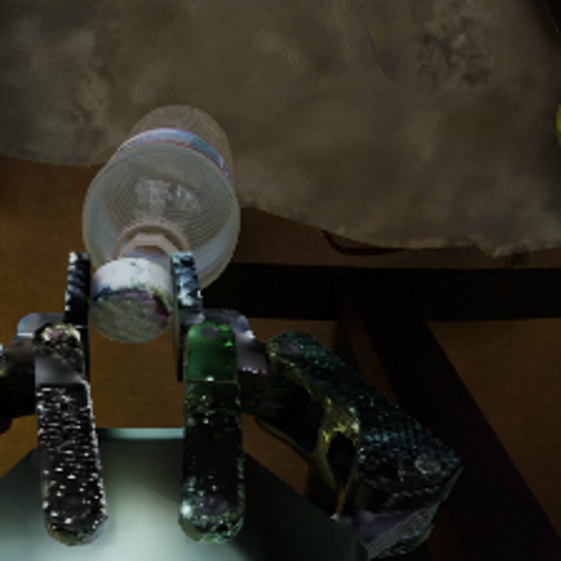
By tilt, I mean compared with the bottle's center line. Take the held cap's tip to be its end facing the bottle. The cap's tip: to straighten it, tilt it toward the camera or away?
Away, by 17.1°.
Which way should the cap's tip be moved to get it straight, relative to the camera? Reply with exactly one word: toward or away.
away
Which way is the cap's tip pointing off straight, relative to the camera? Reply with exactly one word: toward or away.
toward
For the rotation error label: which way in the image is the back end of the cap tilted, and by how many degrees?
Right, 11.6°
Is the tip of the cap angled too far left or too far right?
Too far left
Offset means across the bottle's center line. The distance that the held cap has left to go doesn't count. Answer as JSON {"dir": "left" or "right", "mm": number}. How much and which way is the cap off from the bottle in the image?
{"dir": "left", "mm": 3.1}
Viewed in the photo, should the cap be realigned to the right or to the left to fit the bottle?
Right
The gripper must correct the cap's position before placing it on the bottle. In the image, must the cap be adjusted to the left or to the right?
To the right
